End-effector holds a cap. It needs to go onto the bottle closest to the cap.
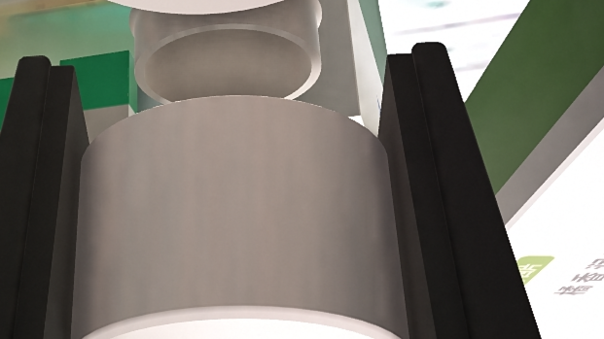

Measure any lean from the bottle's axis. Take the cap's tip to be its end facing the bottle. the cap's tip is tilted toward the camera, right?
no
